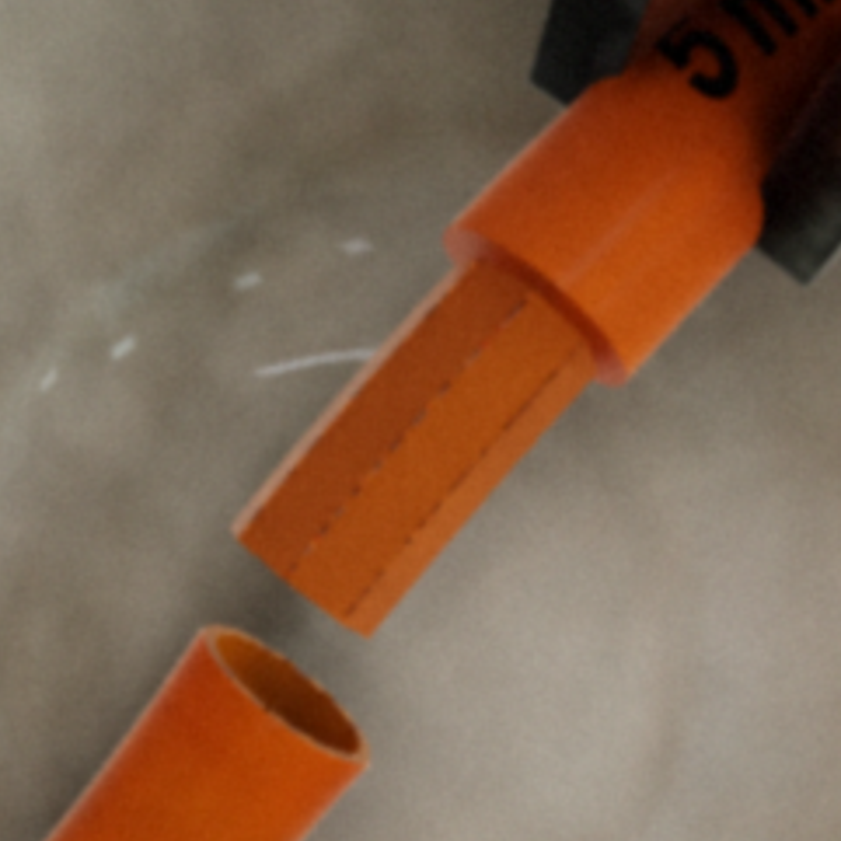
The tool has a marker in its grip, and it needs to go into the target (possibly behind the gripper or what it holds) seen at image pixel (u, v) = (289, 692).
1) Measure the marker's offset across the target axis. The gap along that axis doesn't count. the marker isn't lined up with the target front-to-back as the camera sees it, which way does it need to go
back, away from the camera

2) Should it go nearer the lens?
No

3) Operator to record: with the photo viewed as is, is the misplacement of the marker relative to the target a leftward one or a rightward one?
Leftward

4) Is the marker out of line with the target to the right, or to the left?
left

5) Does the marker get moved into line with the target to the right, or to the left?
right

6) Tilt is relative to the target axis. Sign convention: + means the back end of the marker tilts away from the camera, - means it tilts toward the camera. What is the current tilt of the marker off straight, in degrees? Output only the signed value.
+6

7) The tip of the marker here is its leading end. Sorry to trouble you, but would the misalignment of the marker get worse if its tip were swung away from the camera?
No

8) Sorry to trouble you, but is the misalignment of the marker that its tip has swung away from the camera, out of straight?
No
